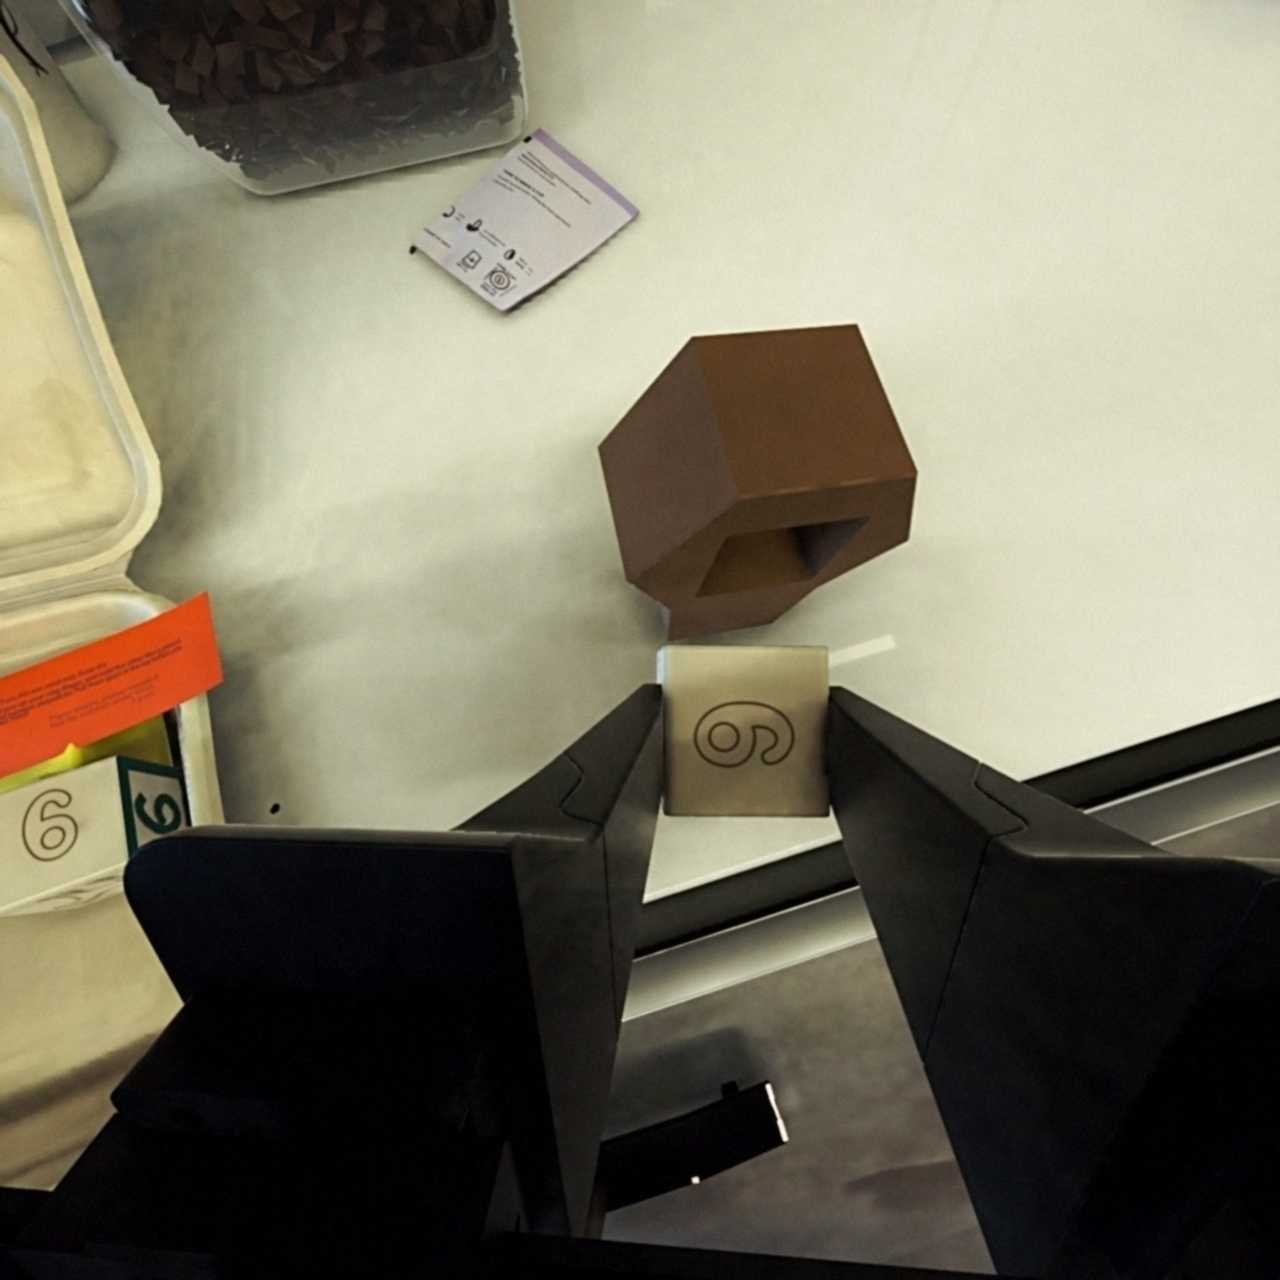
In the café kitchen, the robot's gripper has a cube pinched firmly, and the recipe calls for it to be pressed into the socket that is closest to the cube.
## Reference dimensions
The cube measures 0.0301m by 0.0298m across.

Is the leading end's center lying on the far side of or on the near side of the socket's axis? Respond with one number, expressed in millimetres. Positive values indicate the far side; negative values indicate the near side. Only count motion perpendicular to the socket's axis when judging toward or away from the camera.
-12.1
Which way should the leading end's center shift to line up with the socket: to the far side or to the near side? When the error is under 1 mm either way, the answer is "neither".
far side
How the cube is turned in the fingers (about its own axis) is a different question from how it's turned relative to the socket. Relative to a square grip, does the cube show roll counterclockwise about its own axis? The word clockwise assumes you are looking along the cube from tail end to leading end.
no
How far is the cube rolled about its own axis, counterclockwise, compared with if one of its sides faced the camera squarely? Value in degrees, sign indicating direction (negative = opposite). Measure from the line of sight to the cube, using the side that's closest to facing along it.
-10
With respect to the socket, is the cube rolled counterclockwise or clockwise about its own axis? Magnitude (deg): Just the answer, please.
counterclockwise, 6°
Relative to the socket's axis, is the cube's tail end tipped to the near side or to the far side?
far side
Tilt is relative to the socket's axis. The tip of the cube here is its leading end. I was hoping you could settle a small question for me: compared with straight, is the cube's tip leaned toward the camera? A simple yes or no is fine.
Yes
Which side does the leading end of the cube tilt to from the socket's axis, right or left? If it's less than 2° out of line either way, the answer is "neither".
right
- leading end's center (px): (732, 649)
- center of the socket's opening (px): (774, 561)
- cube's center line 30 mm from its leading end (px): (732, 798)
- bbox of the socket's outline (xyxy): [693, 515, 874, 598]
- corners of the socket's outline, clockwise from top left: (726, 535), (874, 515), (811, 580), (693, 598)
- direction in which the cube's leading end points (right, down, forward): [0.01, -1.00, 0.07]
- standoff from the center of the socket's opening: 20.5 mm
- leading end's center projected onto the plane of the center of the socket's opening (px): (708, 560)
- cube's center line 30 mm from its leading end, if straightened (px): (772, 798)
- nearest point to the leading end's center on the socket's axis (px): (800, 644)
